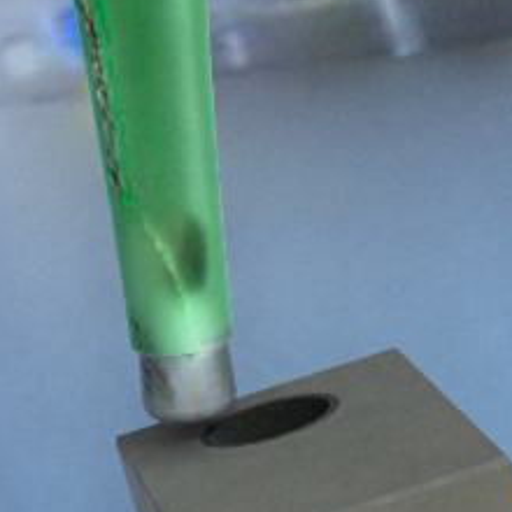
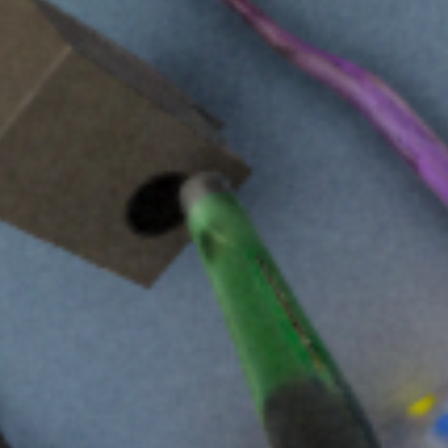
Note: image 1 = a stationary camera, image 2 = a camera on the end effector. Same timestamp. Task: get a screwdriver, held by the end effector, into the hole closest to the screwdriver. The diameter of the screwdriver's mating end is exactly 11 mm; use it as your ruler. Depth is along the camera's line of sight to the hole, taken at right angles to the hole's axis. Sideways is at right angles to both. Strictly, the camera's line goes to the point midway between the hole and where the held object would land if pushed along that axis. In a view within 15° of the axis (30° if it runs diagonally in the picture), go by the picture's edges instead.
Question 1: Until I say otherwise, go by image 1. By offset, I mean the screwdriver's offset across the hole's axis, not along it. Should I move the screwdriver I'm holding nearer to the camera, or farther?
I should move it nearer.
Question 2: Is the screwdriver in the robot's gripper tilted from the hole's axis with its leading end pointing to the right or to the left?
Left
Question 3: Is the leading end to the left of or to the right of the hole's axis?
Left
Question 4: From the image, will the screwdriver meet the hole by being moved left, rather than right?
No
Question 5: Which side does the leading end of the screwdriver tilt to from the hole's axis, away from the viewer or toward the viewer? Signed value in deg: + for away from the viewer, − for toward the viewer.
4
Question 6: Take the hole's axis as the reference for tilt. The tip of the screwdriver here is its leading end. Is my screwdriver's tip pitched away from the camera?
Yes.
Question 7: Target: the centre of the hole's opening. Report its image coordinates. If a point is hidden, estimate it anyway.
(270, 420)
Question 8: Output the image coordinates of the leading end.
(191, 413)
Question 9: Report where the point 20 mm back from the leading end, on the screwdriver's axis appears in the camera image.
(167, 225)
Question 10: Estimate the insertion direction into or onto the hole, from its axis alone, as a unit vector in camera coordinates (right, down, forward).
[0.28, 0.93, 0.24]
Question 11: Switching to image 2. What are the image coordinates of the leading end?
(201, 188)
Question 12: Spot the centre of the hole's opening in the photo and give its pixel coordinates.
(161, 205)
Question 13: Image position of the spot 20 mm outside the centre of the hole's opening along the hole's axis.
(211, 270)
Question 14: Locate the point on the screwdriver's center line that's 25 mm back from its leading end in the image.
(247, 280)
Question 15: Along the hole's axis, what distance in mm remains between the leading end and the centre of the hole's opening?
2.5 mm
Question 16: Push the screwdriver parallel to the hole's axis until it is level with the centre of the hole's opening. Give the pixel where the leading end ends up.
(195, 180)
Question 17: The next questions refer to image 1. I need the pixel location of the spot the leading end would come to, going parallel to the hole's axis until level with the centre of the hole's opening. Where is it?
(198, 436)
